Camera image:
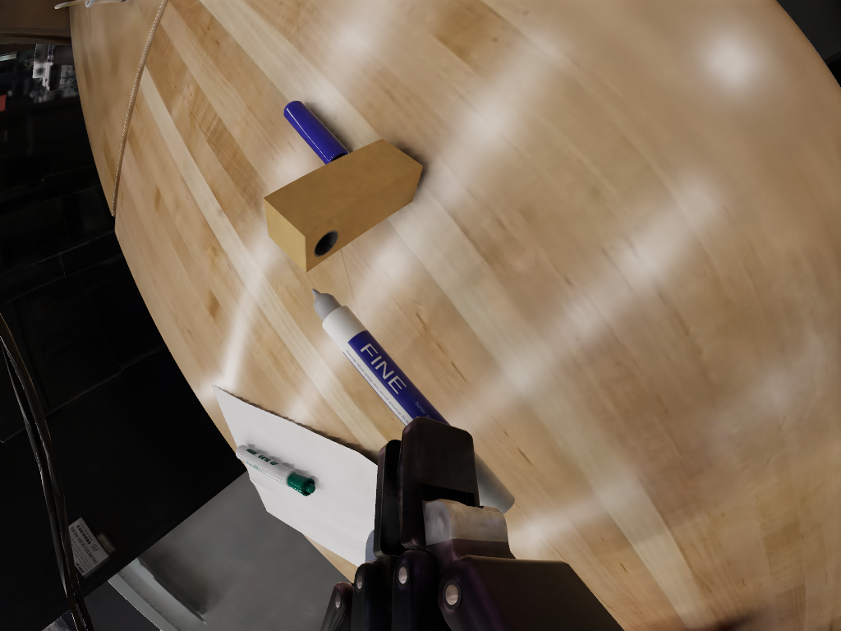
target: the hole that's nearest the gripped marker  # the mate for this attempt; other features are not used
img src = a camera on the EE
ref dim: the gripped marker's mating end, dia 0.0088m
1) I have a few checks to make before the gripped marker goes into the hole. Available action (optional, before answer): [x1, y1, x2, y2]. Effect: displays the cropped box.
[190, 200, 380, 390]
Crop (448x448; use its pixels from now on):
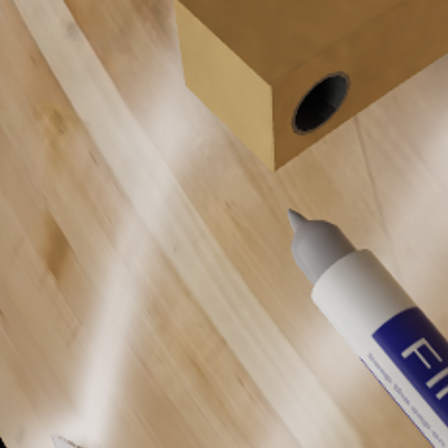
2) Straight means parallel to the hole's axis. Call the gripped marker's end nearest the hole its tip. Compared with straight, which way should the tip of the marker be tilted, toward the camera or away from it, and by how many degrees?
Toward the camera, 4°
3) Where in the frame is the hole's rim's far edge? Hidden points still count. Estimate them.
(331, 115)
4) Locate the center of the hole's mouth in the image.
(321, 103)
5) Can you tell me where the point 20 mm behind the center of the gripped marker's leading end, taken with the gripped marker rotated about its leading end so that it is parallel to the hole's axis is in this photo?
(374, 293)
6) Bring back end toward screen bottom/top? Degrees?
Toward screen top, 6°
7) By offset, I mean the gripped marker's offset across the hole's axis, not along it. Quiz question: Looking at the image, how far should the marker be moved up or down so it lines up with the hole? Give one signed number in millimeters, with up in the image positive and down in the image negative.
+15.6 mm
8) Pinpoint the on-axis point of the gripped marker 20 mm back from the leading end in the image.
(362, 301)
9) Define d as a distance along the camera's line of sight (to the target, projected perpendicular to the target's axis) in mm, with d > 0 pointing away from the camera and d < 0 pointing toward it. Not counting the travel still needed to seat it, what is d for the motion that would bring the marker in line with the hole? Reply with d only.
-6.7
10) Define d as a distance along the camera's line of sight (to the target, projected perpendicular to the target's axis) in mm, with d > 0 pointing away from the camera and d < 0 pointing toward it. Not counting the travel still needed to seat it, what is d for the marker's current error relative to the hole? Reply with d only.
6.7
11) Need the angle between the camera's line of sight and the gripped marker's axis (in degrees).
61
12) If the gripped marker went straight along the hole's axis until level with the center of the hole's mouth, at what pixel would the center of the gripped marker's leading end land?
(267, 189)
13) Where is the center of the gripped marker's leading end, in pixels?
(288, 210)
